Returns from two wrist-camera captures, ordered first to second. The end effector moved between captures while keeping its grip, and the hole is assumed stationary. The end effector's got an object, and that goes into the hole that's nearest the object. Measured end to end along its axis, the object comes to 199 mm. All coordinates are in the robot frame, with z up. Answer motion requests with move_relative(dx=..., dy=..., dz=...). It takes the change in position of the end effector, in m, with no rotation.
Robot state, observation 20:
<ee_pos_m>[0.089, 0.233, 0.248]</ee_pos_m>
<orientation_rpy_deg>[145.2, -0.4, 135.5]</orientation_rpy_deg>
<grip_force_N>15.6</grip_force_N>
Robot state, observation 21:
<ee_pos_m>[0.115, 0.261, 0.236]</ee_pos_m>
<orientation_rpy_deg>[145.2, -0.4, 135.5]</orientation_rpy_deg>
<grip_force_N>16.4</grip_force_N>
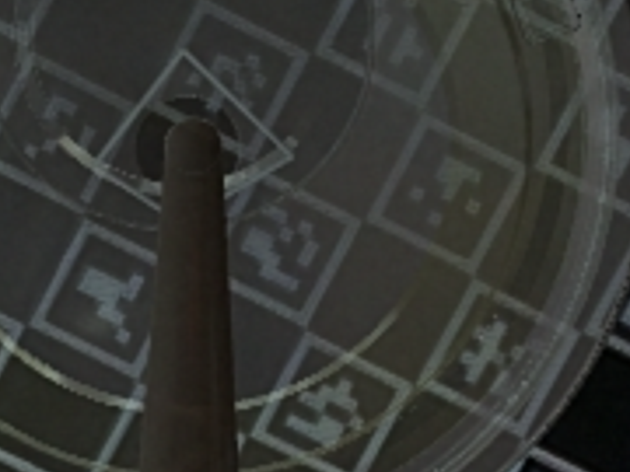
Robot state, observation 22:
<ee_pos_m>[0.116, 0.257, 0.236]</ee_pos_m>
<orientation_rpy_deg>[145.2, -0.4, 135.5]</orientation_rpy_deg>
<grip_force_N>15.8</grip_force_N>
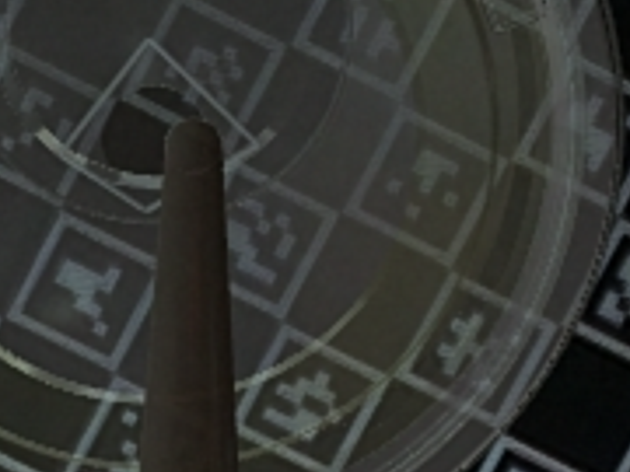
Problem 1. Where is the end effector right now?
[0.116, 0.257, 0.236]
